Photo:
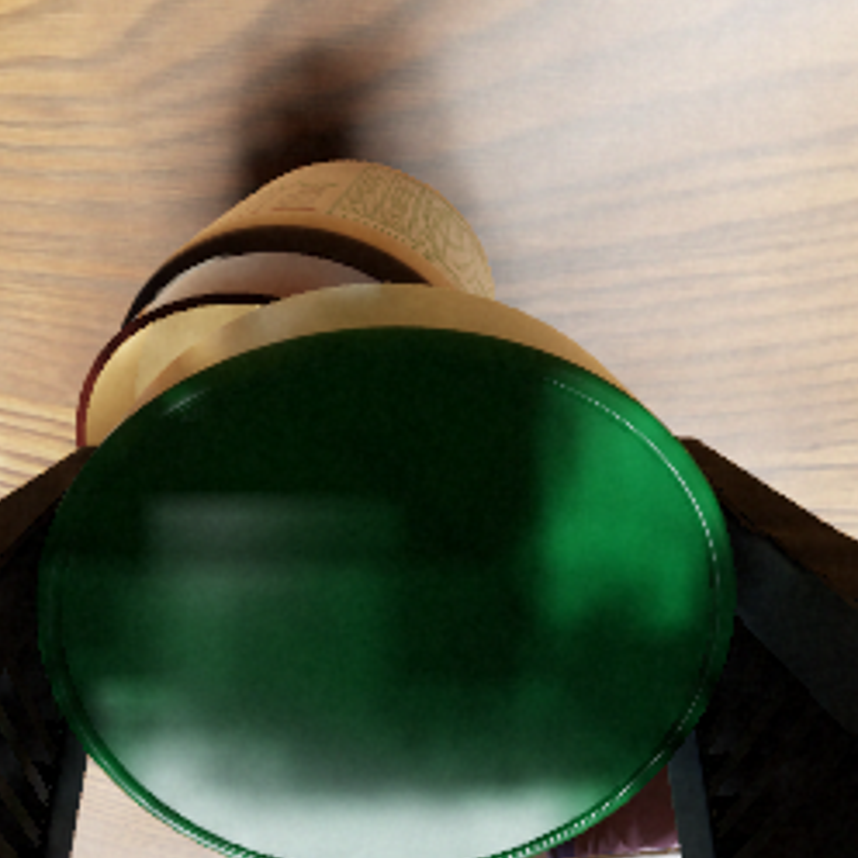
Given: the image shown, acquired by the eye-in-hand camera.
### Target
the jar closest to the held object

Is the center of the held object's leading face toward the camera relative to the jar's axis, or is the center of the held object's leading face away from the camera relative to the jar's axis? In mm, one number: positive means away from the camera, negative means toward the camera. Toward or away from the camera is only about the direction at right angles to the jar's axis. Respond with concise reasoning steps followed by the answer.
Leading end at (384, 570), jar at (260, 482)
Gap along the axis ≈ 22.7 mm
Pushed straight on, it lands at (406, 467)
Its miss has a component of 61.7 px toward the camera
Scale that way ≈ 5.73 px/mm
Offset = 61.7 / 5.73 = 10.8 mm
Answer: -10.8
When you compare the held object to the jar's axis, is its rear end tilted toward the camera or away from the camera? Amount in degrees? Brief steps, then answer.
Leading end at (384, 570)
20 mm back along its center line: (390, 670)
If it were straight, that would be at (354, 696)
The difference has a component of 30.7 px toward the camera
At about 7.0 px/mm, that's 30.7 / 7.0 = 4.4 mm
Its rear end leans asin(4.4 / 20) = 13° that way, so its leading end points away from the camera
Answer: Toward, 13°
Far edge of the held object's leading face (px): (303, 769)
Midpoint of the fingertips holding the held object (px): (381, 499)
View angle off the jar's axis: 37°
